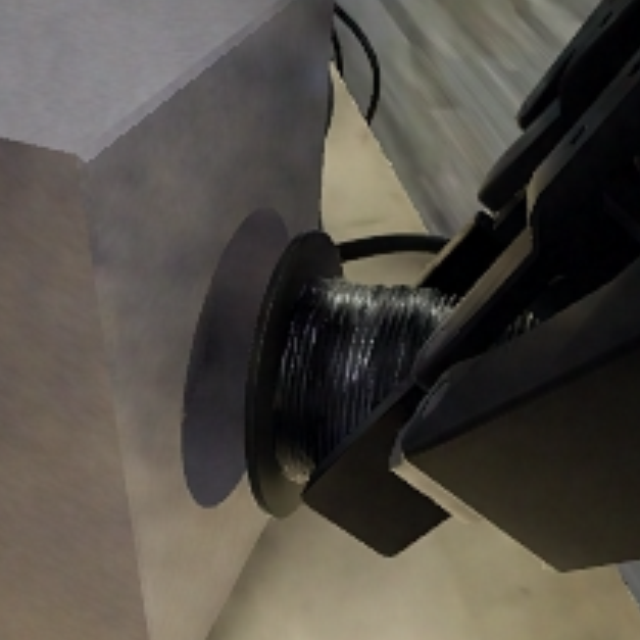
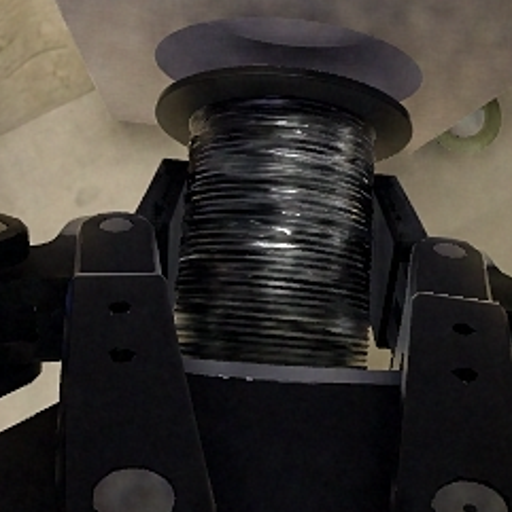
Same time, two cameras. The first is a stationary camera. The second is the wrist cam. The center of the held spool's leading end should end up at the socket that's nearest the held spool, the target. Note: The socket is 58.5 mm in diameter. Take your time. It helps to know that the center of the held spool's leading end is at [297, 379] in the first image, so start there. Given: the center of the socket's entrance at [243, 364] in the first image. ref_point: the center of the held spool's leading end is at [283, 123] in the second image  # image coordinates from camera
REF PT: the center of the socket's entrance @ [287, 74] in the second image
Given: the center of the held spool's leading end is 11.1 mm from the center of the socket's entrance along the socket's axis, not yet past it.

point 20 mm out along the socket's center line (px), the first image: [340, 389]
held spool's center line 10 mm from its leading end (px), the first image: [346, 387]

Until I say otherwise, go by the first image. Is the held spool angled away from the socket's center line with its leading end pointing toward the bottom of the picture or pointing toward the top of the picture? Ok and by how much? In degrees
5° down

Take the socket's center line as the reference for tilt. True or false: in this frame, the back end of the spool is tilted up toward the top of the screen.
True
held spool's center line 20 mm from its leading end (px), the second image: [276, 213]

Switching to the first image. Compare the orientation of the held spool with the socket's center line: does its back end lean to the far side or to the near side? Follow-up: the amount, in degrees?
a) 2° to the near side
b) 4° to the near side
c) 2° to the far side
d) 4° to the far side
b

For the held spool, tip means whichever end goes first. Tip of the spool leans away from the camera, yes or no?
Yes
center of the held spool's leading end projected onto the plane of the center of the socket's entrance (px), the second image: [288, 75]
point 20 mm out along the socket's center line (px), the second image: [279, 163]
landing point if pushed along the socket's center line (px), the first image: [243, 365]
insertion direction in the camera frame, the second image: [0.08, -0.97, 0.24]

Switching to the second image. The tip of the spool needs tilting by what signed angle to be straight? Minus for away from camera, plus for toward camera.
+6°
